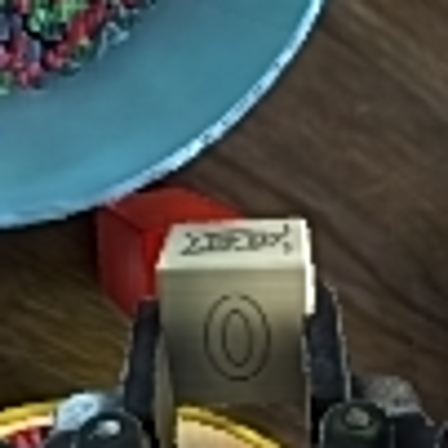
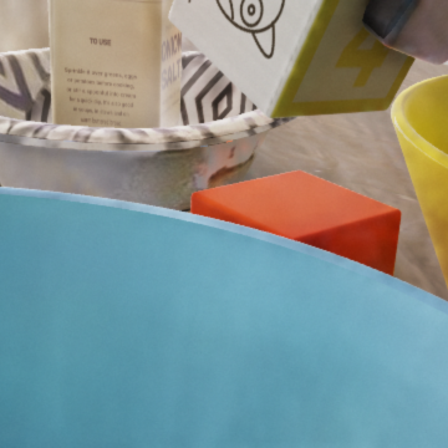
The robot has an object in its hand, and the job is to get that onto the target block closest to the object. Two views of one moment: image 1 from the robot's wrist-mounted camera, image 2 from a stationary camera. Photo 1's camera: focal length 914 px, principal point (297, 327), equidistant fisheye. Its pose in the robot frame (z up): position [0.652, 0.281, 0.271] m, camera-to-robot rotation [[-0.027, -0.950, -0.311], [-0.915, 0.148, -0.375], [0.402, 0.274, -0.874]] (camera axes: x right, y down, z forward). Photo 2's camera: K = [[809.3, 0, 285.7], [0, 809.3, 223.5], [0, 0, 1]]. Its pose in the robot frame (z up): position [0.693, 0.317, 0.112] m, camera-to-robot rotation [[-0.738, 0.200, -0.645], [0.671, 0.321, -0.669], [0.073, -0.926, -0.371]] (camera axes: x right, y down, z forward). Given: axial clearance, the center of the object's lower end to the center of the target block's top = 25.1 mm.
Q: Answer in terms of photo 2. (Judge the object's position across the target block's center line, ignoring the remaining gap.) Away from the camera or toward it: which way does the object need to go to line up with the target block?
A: away
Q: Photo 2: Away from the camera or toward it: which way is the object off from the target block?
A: toward
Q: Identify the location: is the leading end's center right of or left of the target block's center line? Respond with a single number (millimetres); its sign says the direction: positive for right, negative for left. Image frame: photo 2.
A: -5
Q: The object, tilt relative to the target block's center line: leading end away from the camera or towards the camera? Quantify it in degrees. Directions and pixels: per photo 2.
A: 13 deg away
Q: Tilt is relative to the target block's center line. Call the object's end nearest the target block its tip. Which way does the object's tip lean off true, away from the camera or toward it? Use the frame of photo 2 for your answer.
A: Away
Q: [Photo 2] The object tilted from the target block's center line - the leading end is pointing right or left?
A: Left
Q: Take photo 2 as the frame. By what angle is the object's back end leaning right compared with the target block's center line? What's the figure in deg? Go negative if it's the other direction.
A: 19
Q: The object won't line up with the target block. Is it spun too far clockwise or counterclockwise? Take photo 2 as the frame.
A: It's spun 2° too far counterclockwise.
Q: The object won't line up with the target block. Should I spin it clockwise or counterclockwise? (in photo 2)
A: Spin it 2° clockwise.
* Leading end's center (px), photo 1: (241, 284)
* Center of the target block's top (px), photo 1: (201, 282)
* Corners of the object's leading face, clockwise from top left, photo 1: (169, 223), (305, 216), (309, 342), (180, 348)
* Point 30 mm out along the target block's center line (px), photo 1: (243, 314)
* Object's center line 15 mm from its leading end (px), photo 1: (239, 309)
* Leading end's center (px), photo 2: (279, 67)
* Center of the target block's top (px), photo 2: (296, 200)
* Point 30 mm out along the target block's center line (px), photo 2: (309, 38)
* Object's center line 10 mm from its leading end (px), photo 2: (301, 15)
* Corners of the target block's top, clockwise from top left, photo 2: (188, 190), (300, 167), (405, 209), (291, 242)
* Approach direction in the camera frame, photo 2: [-0.07, 0.93, 0.37]
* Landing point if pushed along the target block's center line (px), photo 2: (269, 202)
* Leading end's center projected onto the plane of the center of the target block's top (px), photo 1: (206, 260)
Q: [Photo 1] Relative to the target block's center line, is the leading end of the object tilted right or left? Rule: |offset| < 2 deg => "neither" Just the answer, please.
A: Right
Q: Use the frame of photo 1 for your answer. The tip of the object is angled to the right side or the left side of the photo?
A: It is angled to the right side.
